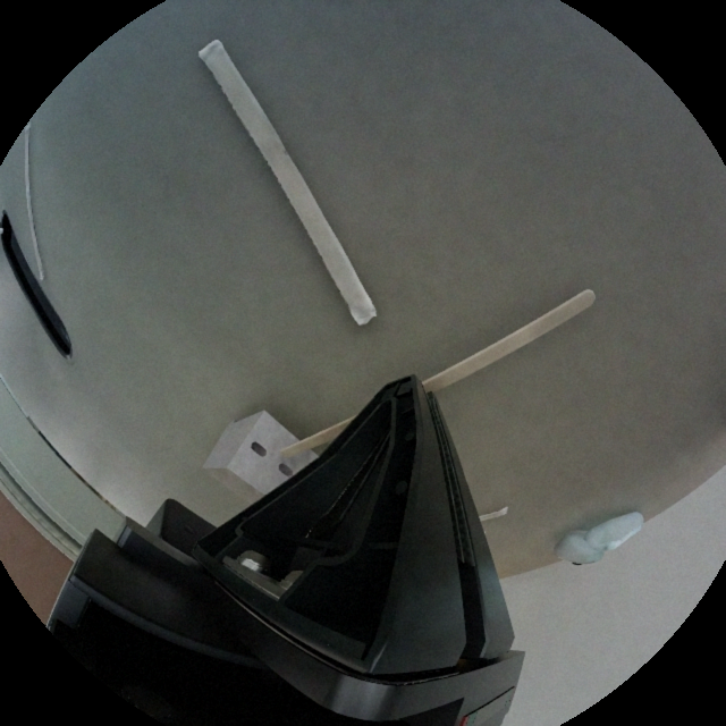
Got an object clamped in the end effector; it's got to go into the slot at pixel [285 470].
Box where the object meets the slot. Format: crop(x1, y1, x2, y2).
crop(230, 390, 350, 510)
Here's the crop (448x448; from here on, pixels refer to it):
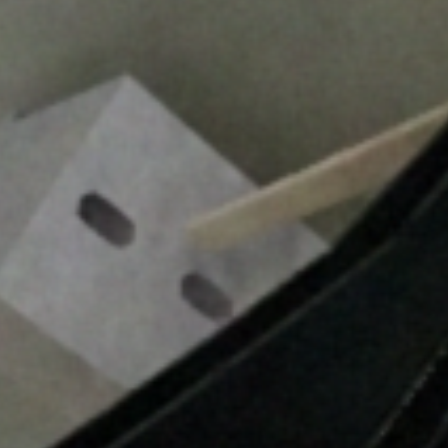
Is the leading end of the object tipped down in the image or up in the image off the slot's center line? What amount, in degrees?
down, 10.3 deg
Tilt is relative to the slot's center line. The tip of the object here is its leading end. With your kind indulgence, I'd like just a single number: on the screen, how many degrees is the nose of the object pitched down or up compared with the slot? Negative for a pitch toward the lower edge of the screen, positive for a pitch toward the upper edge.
-10.3°
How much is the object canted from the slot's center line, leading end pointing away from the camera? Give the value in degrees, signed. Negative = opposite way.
-8.6
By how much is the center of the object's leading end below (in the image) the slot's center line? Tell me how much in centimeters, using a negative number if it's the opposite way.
-0.77
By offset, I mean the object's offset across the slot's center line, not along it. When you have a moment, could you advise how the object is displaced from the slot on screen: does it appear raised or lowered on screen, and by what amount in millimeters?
Raised, 7.7 mm
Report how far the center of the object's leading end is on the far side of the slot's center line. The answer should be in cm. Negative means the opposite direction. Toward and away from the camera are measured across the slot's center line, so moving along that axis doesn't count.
-0.35
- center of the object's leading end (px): [193, 240]
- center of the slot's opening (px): [206, 298]
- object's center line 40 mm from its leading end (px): [420, 140]
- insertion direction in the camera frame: [-0.71, 0.32, 0.63]
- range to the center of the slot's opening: 14.5 cm
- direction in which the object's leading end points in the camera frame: [-0.77, 0.46, 0.45]
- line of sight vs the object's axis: 40.1 deg
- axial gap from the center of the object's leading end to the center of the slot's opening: 0.42 cm
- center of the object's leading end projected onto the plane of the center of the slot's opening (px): [177, 242]
